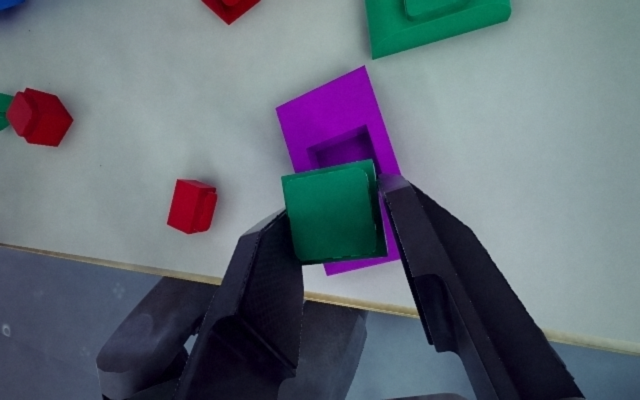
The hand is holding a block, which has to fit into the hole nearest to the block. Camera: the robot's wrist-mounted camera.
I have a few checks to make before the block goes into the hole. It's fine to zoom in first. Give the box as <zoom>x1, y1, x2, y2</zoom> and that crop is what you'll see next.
<zoom>190, 60, 450, 320</zoom>
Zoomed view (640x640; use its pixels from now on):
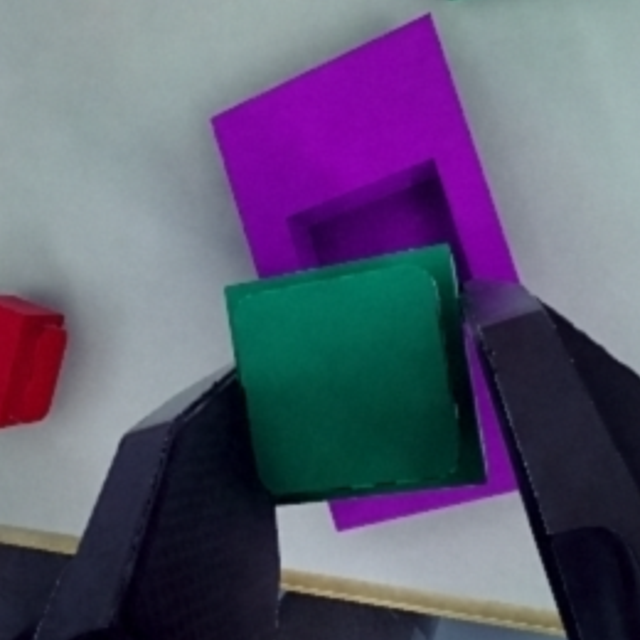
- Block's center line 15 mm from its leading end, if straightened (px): (346, 381)
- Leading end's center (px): (371, 373)

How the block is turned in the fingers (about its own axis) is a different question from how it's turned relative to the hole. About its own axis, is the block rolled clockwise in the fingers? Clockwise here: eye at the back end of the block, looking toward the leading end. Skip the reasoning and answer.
Yes

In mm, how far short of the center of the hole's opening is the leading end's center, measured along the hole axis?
Can't tell exactly from nearly end-on: about 13 to 27 mm. A side view would help.

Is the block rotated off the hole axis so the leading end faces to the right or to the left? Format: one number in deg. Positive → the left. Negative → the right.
4

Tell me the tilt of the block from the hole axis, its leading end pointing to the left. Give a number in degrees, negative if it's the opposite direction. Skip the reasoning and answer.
4
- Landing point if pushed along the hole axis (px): (400, 363)

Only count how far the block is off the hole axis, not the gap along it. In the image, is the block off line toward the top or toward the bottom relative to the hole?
Toward the bottom

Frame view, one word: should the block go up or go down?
up
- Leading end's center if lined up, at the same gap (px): (347, 252)
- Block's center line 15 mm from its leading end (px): (354, 379)
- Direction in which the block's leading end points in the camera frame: [0.24, -0.01, 0.97]

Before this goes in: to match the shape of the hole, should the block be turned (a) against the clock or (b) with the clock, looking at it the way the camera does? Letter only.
a
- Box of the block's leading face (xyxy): [265, 259, 485, 479]
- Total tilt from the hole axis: 5°
